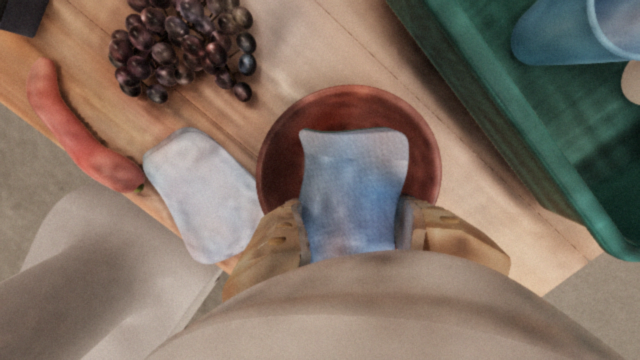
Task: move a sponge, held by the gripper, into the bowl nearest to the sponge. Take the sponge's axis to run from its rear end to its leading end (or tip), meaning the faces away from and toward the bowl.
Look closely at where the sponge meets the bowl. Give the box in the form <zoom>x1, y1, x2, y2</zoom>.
<zoom>190, 0, 550, 360</zoom>
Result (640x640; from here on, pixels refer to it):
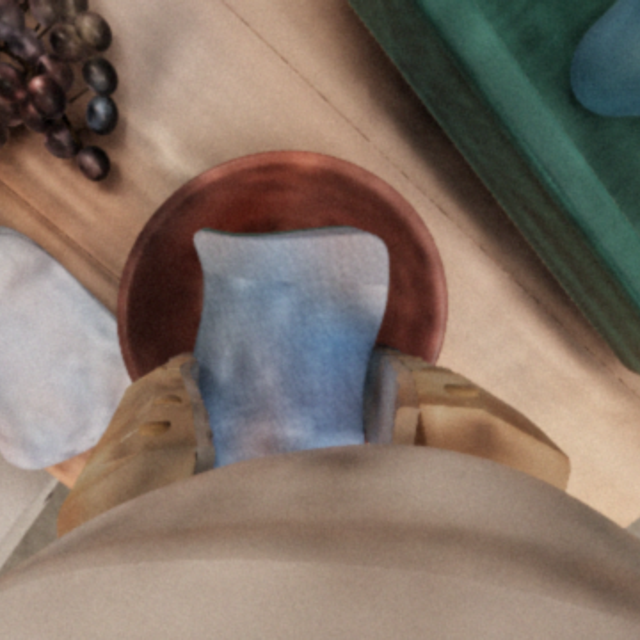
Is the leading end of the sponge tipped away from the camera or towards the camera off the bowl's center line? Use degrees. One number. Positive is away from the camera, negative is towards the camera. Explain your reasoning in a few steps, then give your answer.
Leading end at (281, 362)
30 mm back along its center line: (282, 394)
If it were straight, that would be at (284, 390)
The difference has a component of 4.1 px away from the camera
At about 2.5 px/mm, that's 4.1 / 2.5 = 1.6 mm
Its rear end leans asin(1.6 / 30) = 3° that way, so its leading end points towards the camera
So: -3
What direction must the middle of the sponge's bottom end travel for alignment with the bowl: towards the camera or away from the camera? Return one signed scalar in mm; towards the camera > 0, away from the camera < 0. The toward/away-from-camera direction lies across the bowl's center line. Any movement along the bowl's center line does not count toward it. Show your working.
Leading end at (281, 362), bowl at (276, 325)
Gap along the axis ≈ 9.7 mm
Pushed straight in, it lands at (280, 355)
Its miss has a component of 31.0 px away from the camera
Scale that way ≈ 2.08 px/mm
Offset = 31.0 / 2.08 = 14.9 mm
So: 14.9
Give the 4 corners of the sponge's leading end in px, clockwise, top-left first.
(199, 227), (372, 226), (351, 479), (207, 471)
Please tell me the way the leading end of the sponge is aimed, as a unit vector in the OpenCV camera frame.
[0.09, -0.29, 0.95]
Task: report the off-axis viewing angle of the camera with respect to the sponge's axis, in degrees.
23
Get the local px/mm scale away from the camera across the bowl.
2.1
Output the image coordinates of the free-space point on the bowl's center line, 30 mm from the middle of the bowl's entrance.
(277, 344)
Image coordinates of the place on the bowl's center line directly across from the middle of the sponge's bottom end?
(276, 330)
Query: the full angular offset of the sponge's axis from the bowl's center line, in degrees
3
